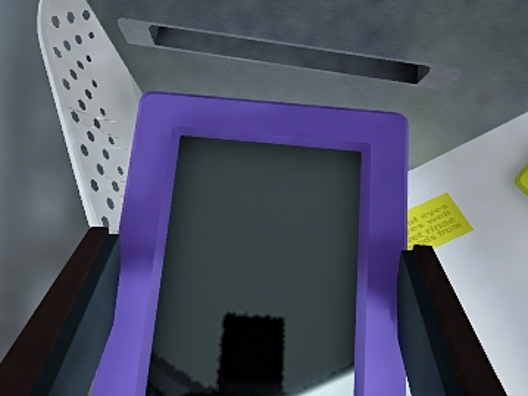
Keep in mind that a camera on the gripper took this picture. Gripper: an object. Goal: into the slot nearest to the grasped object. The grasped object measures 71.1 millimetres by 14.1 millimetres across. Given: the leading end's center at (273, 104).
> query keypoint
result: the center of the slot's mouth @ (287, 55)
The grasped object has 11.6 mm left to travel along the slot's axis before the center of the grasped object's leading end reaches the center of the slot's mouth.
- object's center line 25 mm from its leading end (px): (265, 199)
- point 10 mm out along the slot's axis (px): (282, 91)
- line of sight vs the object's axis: 77 degrees
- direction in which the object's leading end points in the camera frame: [0.09, -0.94, 0.33]
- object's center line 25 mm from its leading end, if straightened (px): (260, 199)

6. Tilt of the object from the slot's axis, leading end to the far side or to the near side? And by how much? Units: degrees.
1 degree to the near side

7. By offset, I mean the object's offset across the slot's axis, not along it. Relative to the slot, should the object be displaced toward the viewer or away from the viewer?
Toward the viewer

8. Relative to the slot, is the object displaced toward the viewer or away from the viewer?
Away from the viewer

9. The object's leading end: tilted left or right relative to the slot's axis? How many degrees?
3 degrees left

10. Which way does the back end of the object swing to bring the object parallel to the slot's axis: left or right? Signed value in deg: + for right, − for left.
-3
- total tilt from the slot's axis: 3 degrees
